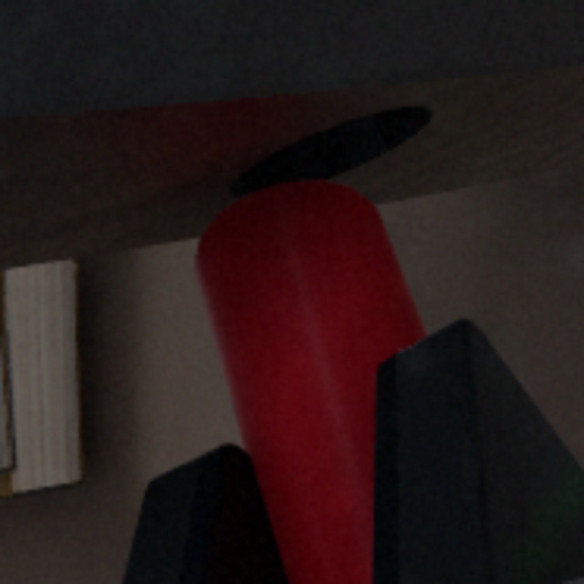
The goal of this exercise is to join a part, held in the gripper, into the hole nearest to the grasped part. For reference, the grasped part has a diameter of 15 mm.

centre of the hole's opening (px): (331,154)
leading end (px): (283,232)
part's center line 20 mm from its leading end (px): (356,453)
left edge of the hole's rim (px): (228,194)
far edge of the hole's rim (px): (337,175)
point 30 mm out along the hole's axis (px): (477,508)
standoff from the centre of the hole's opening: 4.4 mm
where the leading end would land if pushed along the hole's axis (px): (263,180)

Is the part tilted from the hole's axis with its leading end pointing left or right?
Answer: right

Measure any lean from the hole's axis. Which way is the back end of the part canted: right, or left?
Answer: It's canted left.

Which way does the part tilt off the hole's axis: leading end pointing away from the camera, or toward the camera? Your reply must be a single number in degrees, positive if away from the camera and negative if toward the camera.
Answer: +24

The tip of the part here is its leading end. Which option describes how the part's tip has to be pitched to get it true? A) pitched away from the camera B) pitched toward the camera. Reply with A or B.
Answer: B
